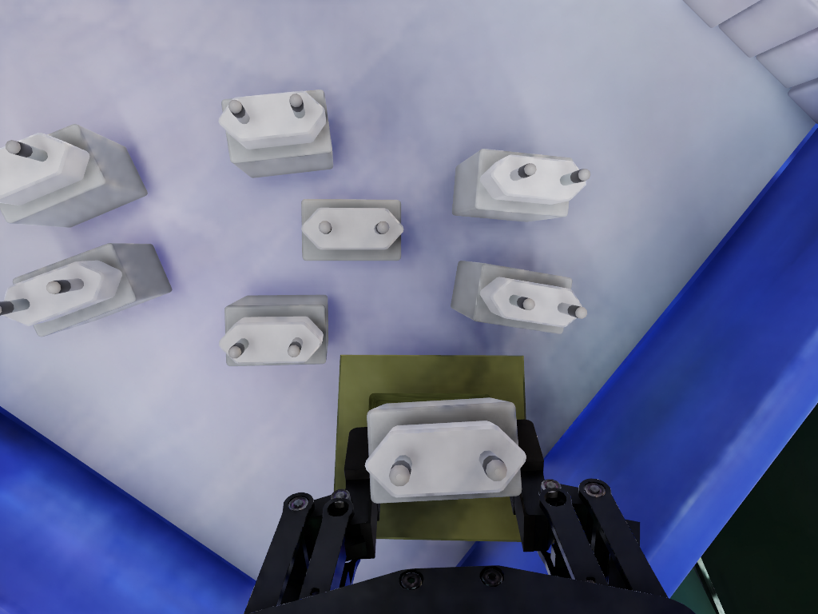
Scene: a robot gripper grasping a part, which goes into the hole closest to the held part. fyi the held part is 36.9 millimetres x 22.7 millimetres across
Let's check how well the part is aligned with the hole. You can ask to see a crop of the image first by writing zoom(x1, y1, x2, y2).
zoom(270, 290, 530, 550)
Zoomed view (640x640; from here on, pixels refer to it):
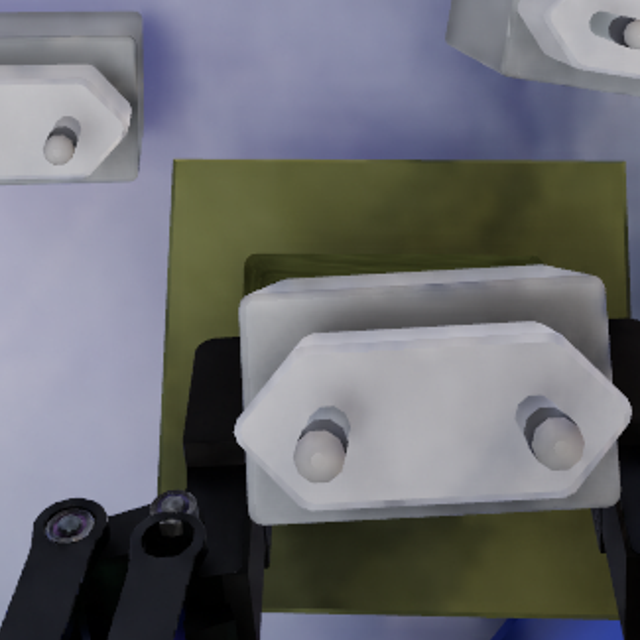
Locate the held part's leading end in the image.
(418, 358)
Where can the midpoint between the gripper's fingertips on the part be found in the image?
(424, 410)
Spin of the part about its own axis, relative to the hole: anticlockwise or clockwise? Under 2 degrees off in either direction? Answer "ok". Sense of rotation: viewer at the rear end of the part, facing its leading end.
Anticlockwise
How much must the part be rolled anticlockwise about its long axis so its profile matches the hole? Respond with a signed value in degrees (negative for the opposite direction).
-3.7
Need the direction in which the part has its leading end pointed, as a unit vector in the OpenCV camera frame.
[0.03, 0.13, 0.99]
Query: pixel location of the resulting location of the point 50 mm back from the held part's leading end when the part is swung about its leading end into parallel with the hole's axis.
(417, 323)
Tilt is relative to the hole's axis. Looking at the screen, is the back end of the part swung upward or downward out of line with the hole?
downward
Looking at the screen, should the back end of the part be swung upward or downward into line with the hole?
upward
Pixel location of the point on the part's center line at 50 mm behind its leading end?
(428, 401)
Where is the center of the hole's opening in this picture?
(393, 355)
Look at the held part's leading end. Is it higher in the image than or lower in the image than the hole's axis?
Lower
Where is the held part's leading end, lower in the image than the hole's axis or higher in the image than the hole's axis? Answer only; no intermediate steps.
Lower
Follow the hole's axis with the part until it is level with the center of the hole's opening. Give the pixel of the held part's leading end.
(419, 362)
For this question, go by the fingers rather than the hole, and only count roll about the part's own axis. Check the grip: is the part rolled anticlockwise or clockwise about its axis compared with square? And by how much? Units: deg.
Anticlockwise, 0.2 degrees
